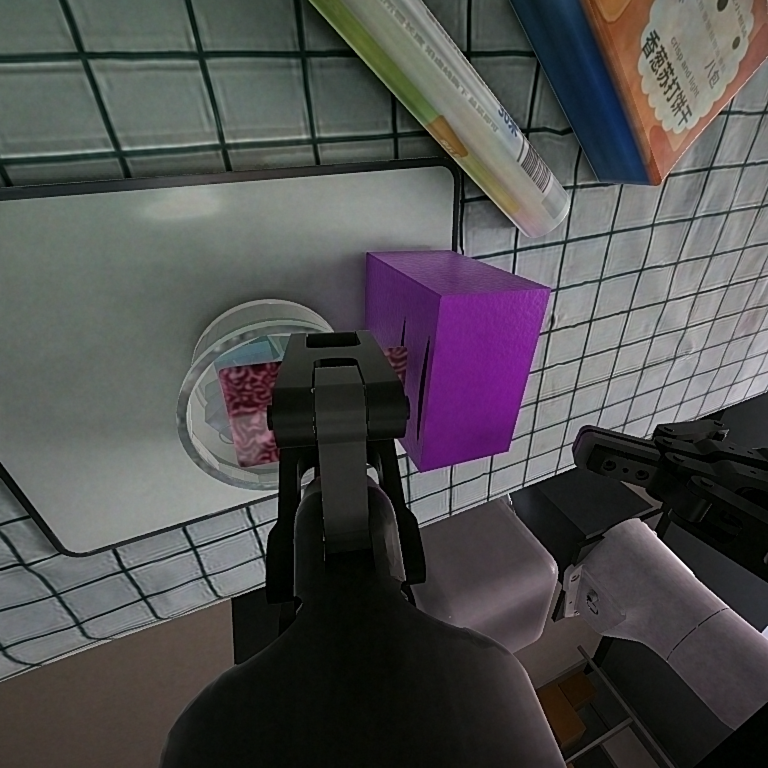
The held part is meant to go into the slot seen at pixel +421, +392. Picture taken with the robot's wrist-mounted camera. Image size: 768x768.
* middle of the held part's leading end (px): (404, 394)
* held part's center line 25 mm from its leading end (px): (358, 401)
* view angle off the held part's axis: 71°
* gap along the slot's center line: 5 mm
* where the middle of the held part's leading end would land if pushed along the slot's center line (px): (413, 392)
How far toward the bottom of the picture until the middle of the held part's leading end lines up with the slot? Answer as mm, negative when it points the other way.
+1
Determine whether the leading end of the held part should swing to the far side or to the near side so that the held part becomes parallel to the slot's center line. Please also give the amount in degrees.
4° to the far side
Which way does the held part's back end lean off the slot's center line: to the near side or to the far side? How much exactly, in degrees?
4° to the far side
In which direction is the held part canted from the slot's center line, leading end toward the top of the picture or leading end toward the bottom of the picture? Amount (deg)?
1° down
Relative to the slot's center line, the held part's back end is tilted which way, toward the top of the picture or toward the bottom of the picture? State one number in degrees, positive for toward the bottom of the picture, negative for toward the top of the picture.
-1
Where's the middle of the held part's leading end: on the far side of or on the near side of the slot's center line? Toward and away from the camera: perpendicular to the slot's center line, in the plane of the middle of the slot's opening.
far side
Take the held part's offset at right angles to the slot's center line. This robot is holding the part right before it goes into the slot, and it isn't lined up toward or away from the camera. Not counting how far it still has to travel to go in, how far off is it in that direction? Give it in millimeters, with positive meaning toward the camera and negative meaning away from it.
-10 mm
